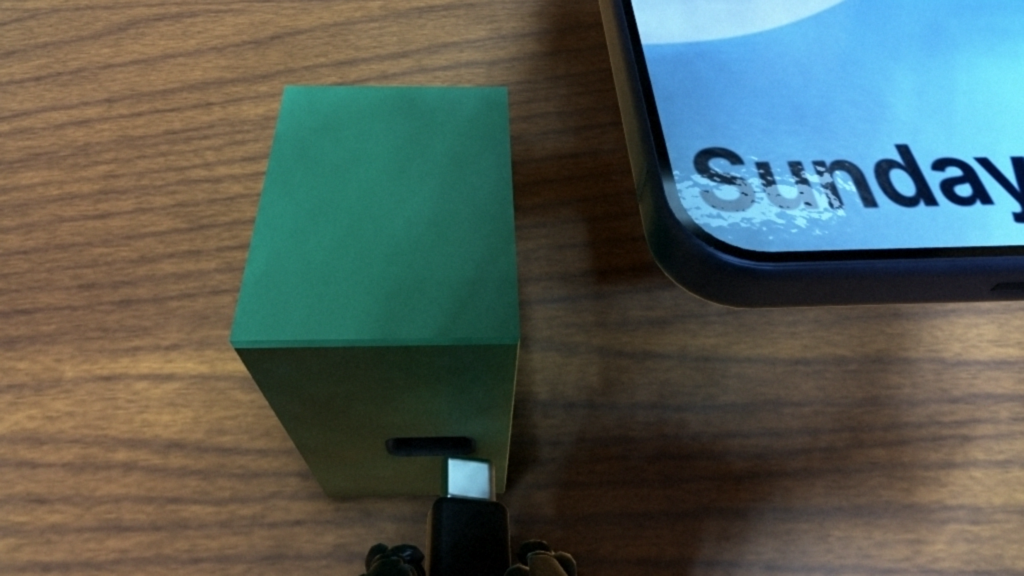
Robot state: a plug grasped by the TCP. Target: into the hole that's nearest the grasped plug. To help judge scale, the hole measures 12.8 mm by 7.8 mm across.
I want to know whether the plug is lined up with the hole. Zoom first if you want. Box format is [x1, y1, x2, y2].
[360, 316, 620, 576]
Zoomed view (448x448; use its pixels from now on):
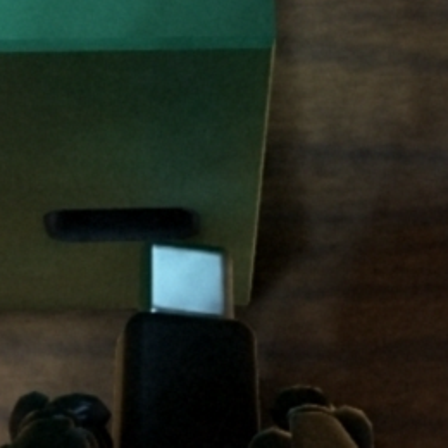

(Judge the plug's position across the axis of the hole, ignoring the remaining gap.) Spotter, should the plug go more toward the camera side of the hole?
No

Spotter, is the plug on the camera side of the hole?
Yes

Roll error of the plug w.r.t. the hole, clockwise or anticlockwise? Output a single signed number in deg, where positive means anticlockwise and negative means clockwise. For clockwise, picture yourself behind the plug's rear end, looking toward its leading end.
-15

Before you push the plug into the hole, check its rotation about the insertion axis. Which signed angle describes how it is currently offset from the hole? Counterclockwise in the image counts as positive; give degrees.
-15°

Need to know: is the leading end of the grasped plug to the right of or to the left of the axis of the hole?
Right

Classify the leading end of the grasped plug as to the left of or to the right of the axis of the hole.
Right

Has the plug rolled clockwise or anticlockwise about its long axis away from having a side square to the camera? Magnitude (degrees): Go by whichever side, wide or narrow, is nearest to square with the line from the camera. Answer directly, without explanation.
Clockwise, 14°

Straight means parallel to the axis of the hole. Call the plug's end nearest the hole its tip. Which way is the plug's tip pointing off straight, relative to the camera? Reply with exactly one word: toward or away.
away

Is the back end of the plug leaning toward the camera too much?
Yes

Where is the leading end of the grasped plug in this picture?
[186, 245]

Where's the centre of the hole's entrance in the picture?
[122, 225]

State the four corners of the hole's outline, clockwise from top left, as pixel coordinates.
[46, 210], [192, 207], [193, 238], [56, 241]

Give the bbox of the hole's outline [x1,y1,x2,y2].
[46, 207, 193, 241]

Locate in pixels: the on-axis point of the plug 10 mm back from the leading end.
[186, 352]

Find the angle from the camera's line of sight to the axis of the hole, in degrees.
69°

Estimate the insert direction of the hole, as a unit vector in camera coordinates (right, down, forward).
[-0.04, -0.83, 0.55]

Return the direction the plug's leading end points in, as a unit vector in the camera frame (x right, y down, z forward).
[-0.05, -0.72, 0.69]

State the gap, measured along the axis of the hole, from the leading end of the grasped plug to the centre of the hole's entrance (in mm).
3 mm

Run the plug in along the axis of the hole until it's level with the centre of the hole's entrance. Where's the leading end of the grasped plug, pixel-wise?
[186, 217]
